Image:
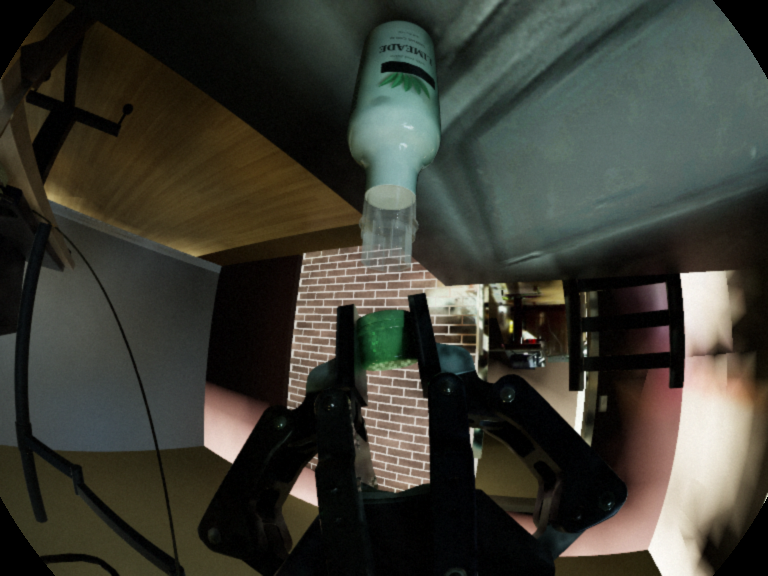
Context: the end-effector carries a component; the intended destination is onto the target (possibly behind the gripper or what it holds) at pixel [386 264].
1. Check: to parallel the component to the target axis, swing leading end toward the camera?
yes
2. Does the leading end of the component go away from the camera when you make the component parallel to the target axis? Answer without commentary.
no
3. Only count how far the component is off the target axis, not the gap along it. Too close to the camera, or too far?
Too far.
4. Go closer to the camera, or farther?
Closer.
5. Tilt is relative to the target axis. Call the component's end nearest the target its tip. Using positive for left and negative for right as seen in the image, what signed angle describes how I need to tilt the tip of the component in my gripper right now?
-11.2°
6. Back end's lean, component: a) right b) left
a
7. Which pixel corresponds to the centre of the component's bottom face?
(384, 320)
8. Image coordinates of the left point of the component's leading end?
(354, 323)
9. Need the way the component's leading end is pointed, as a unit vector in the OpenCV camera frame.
[-0.14, -0.90, 0.41]
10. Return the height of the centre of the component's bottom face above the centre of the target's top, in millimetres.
22 mm
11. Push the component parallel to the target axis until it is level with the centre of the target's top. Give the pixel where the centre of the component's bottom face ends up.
(387, 270)
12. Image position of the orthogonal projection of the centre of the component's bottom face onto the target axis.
(382, 317)
